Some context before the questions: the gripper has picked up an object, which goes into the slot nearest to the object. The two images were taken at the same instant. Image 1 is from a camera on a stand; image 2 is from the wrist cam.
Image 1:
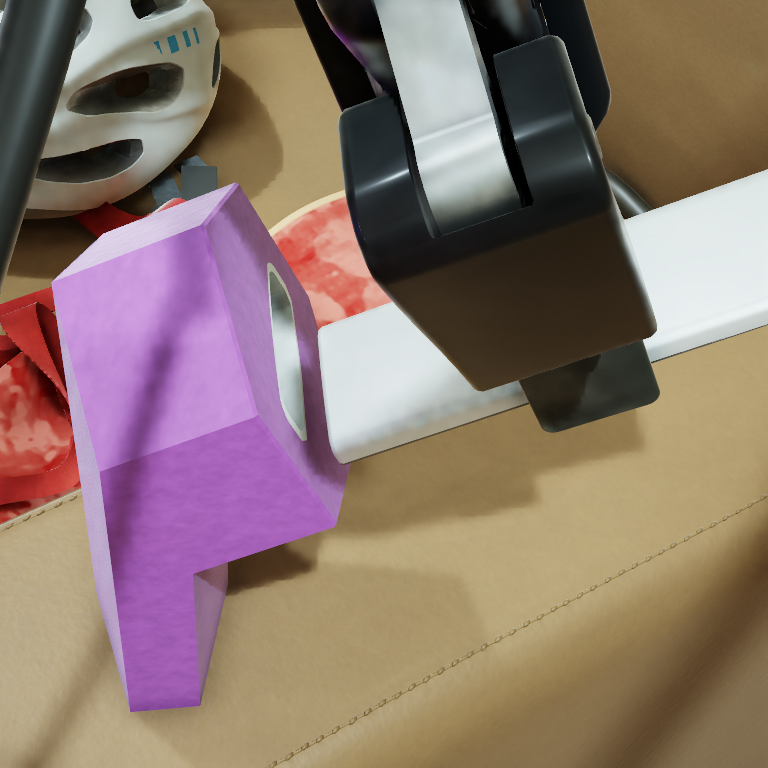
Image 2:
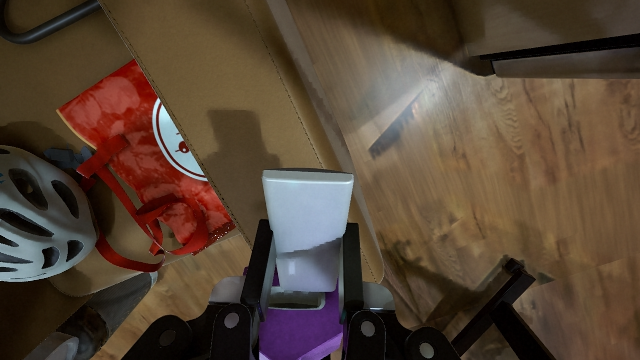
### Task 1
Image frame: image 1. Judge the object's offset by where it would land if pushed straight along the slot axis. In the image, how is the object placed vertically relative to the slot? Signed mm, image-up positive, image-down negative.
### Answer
-11.0 mm
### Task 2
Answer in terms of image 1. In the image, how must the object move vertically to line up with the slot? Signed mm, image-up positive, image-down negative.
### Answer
+11.0 mm
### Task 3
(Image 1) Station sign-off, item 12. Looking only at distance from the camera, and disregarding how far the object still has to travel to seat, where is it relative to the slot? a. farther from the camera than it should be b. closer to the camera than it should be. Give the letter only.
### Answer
b
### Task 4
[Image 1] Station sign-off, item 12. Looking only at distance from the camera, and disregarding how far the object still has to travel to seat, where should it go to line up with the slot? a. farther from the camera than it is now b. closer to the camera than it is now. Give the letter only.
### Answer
a
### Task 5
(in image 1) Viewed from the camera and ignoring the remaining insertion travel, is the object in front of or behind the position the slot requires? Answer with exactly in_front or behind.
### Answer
in_front
